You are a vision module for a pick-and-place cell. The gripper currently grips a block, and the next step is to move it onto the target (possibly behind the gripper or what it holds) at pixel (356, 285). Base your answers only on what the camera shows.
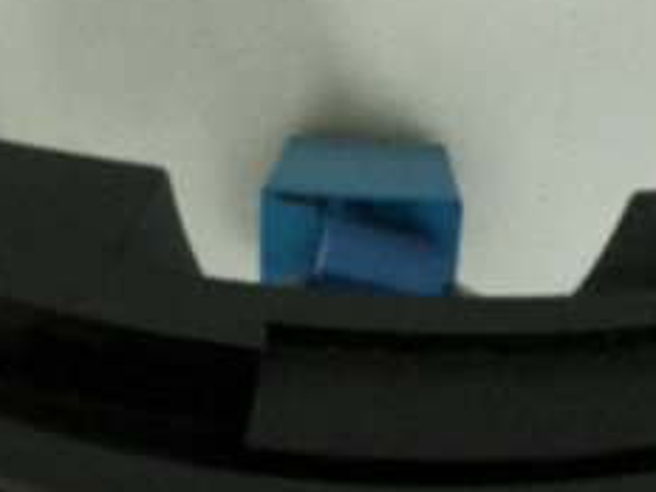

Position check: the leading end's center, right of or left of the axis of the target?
right
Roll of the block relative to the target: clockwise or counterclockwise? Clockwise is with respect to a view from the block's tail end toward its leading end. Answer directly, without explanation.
clockwise
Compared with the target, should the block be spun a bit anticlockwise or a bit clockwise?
anticlockwise
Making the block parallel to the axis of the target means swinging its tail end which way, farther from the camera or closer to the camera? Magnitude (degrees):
1 deg closer
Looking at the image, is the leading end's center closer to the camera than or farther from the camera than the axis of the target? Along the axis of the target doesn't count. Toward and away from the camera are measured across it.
closer
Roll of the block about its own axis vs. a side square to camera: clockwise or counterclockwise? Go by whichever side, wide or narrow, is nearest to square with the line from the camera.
clockwise
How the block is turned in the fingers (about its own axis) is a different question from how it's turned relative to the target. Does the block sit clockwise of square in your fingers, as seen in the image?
Yes
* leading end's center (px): (373, 278)
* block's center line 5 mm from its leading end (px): (373, 288)
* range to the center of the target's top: 17.8 cm
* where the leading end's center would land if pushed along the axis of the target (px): (373, 278)
